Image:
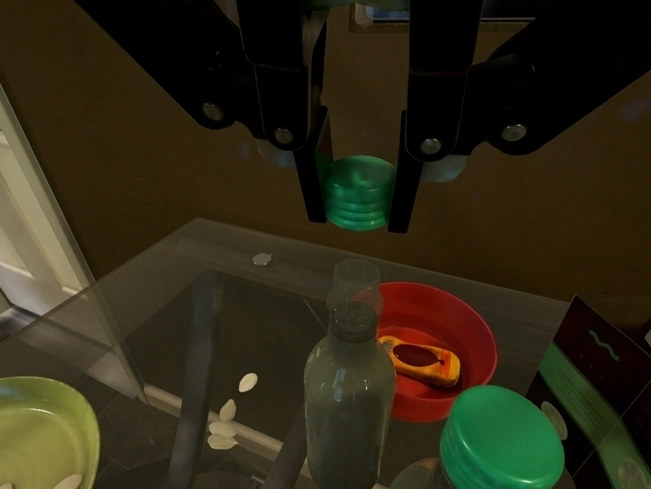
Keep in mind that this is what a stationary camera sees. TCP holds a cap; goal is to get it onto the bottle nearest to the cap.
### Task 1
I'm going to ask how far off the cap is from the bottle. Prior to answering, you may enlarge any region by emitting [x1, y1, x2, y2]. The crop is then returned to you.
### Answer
[270, 150, 440, 320]
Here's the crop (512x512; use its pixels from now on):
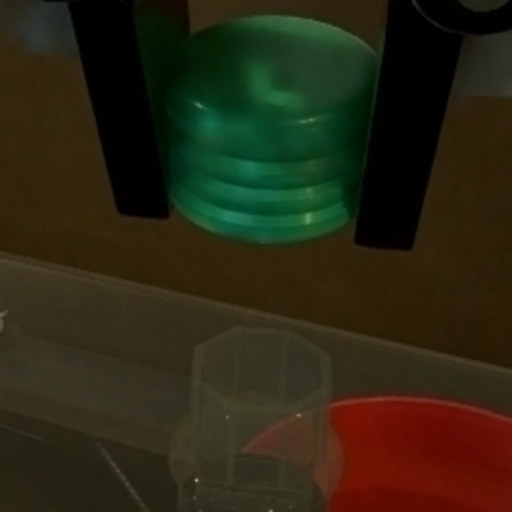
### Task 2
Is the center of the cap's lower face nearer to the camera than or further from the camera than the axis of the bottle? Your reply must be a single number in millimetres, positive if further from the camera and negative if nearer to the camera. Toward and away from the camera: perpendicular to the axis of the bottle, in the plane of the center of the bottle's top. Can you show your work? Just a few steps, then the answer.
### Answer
Bottom at [267, 182], bottle at [261, 368]
Gap along the axis ≈ 27.4 mm
Pushed straight on, it lands at [256, 358]
Its miss has a component of 9.5 px further from the camera
Scale that way ≈ 4.34 px/mm
Offset = 9.5 / 4.34 = 2.2 mm
So: 2.2
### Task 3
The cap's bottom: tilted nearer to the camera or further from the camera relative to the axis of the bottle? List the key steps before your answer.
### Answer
If it were straight, the cap would be seen about 63° from end-on
It's seen about 55° from end-on
Its rear end leans 63 - 55 = 8° nearer to the camera, so its bottom points further from the camera
So: Further
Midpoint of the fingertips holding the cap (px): [269, 174]
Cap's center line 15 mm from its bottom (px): [273, 76]
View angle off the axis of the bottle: 53 degrees
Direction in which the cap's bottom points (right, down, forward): [0.02, 0.75, 0.66]
